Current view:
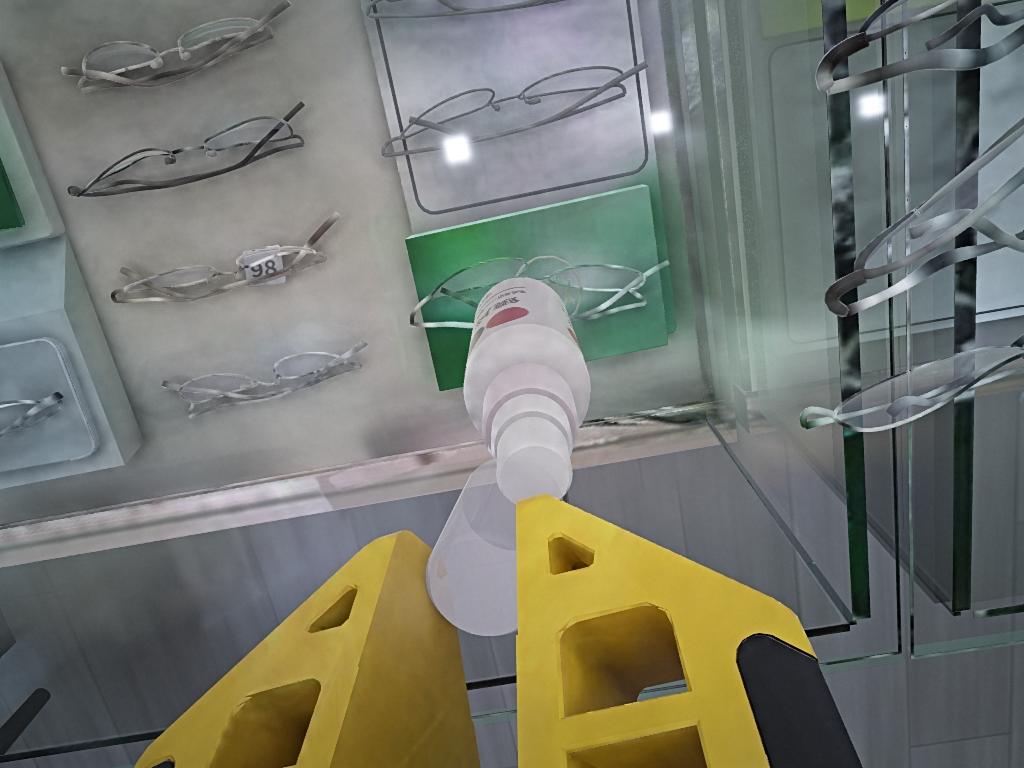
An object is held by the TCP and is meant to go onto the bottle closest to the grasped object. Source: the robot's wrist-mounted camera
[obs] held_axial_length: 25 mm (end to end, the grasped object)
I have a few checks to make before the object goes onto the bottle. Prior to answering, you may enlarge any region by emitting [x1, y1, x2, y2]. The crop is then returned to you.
[360, 360, 640, 640]
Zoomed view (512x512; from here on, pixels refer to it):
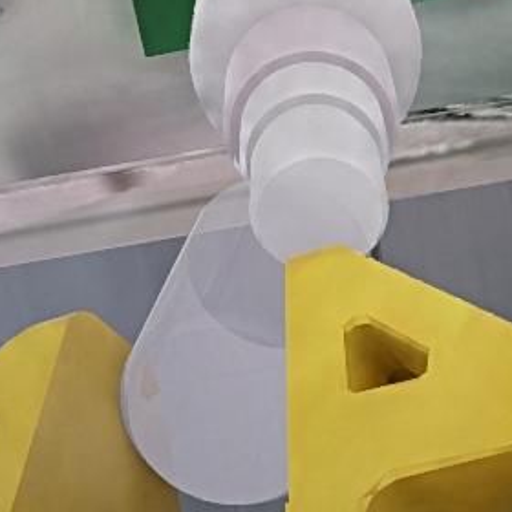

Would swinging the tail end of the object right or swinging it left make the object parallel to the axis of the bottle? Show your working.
Leading end at (278, 264)
20 mm back along its center line: (238, 380)
If it were straight, that would be at (276, 392)
The difference has a component of 38.5 px left
At about 13.67 px/mm, that's 38.5 / 13.67 = 2.8 mm
Its tail end leans asin(2.8 / 20) = 8° that way, so its leading end points right
Answer: right

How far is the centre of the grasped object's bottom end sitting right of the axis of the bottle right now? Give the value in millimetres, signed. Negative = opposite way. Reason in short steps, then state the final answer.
Leading end at (278, 264), bottle at (318, 216)
Gap along the axis ≈ 5.1 mm
Pushed straight on, it lands at (279, 237)
Its miss has a component of 39.9 px left
Scale that way ≈ 11.02 px/mm
Offset = 39.9 / 11.02 = 3.6 mm
Answer: -3.6

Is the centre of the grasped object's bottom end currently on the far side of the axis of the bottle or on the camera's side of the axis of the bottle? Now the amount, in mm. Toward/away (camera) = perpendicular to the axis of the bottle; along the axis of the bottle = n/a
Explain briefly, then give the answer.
Leading end at (278, 264), bottle at (318, 216)
Gap along the axis ≈ 5.1 mm
Pushed straight on, it lands at (279, 237)
Its miss has a component of 21.1 px away from the camera
Scale that way ≈ 10.0 px/mm
Offset = 21.1 / 10.0 = 2.1 mm
Answer: far side, 2.1 mm

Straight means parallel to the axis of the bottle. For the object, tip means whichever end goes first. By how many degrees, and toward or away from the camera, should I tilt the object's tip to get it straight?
2 degrees, toward the camera.

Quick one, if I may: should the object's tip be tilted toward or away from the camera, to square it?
Toward

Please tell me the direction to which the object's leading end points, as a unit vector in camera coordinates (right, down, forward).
[0.15, -0.27, 0.95]
